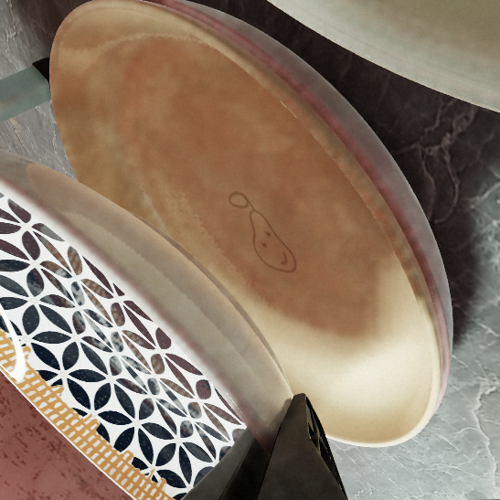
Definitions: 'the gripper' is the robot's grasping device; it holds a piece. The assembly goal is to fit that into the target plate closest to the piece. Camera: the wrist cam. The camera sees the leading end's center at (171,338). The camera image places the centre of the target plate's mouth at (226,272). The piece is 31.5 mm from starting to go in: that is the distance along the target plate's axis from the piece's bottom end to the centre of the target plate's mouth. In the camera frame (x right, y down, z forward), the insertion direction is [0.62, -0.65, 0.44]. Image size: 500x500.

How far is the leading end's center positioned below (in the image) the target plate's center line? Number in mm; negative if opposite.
5.6

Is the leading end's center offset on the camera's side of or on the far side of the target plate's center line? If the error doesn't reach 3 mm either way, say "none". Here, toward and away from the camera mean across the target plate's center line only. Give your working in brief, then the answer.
Leading end at (171,338), target plate at (226,272)
Gap along the axis ≈ 31.5 mm
Pushed straight in, it lands at (226,291)
Its miss has a component of 12.4 px away from the camera
Scale that way ≈ 0.98 px/mm
Offset = 12.4 / 0.98 = 12.7 mm
=> Far side

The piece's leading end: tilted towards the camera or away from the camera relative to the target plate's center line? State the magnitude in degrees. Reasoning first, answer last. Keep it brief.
If it were straight, the piece would be seen about 74° from end-on
It's seen about 68° from end-on
Its back end leans 74 - 68 = 6° towards the camera, so its leading end points away from the camera
=> 6° away

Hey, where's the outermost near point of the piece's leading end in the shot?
(231,290)

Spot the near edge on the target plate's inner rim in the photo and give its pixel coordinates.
(344,167)

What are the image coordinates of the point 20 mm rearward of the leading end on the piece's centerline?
(134,370)

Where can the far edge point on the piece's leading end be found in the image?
(134,368)

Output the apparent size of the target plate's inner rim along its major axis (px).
527

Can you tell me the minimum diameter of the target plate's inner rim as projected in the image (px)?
226

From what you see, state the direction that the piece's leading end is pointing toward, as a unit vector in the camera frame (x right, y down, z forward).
[0.57, -0.64, 0.52]
